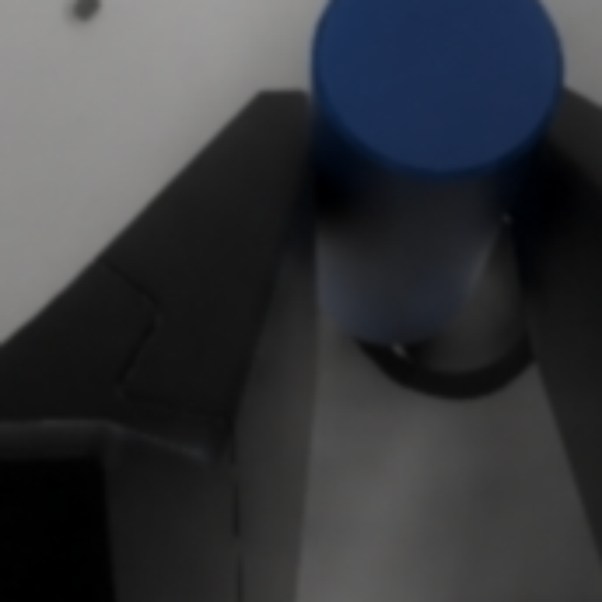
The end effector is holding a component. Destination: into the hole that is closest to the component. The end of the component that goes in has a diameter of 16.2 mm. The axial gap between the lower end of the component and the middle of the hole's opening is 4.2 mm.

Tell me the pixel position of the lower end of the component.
[389, 260]
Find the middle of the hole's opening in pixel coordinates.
[451, 280]
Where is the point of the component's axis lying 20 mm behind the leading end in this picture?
[404, 196]
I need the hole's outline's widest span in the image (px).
180
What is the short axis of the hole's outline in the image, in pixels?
173
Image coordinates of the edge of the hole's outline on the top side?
[446, 192]
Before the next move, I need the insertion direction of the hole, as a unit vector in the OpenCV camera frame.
[0.30, 0.40, 0.86]
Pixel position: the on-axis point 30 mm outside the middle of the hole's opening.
[376, 207]
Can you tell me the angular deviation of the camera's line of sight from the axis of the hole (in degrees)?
15
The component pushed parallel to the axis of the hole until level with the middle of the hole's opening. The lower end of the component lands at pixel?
[399, 269]
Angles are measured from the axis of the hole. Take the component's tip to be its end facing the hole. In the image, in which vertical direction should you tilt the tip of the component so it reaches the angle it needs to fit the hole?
Up
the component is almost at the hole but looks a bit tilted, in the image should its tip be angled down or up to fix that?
its tip should be angled up.
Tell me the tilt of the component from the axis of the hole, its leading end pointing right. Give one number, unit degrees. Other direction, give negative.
-17
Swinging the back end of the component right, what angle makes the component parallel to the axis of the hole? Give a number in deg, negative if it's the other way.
-17
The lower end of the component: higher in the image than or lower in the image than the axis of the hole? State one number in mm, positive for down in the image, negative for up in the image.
-1.4
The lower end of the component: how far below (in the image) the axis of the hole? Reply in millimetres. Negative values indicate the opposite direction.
-1.4
